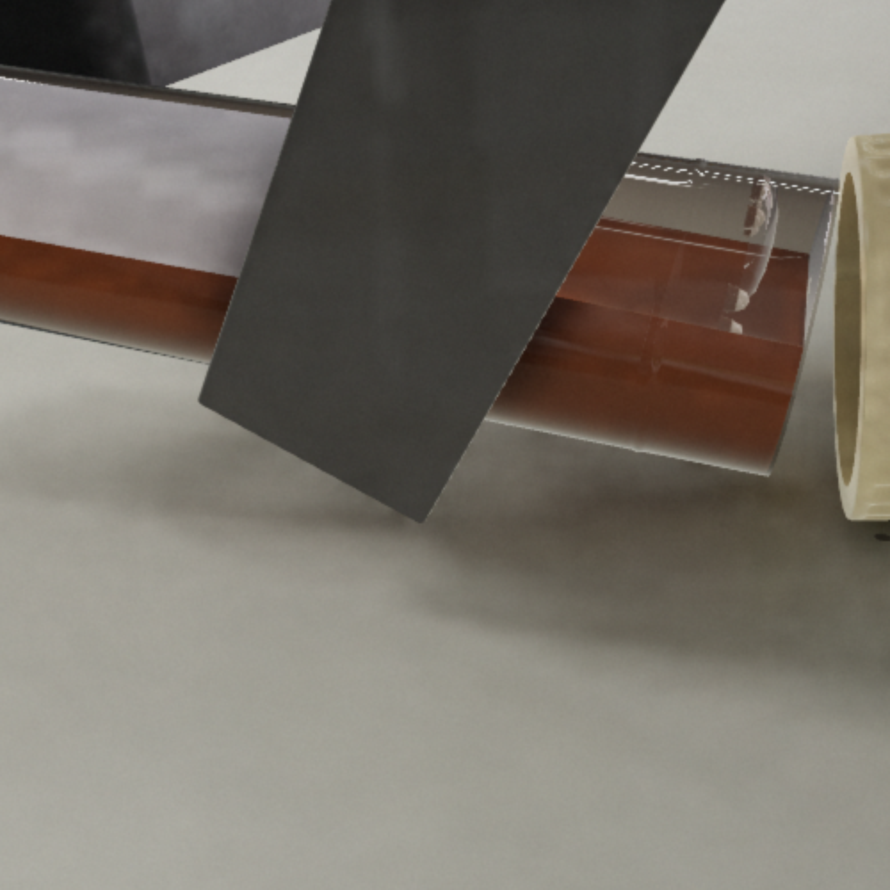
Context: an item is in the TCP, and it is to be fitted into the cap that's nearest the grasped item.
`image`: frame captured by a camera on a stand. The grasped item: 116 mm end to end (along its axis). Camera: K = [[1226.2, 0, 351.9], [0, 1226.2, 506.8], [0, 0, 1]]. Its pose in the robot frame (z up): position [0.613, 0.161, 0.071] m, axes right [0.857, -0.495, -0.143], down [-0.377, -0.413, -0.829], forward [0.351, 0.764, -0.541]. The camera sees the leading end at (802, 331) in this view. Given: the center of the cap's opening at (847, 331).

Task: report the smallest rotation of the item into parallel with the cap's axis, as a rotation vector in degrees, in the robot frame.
[-8, -8, 5]

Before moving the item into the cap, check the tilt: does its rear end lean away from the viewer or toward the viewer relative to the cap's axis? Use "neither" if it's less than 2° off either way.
neither

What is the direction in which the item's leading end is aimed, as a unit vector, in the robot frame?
[0.64, -0.75, -0.18]

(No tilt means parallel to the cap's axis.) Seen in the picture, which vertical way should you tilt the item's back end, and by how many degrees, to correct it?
Down, 13°
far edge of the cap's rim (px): (835, 331)
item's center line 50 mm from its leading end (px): (296, 243)
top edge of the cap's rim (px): (849, 171)
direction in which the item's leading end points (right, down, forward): [0.94, 0.22, -0.25]
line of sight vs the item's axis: 87°
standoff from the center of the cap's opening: 4 mm
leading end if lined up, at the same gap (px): (802, 333)
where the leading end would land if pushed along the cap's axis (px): (847, 329)
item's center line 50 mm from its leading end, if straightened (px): (292, 351)
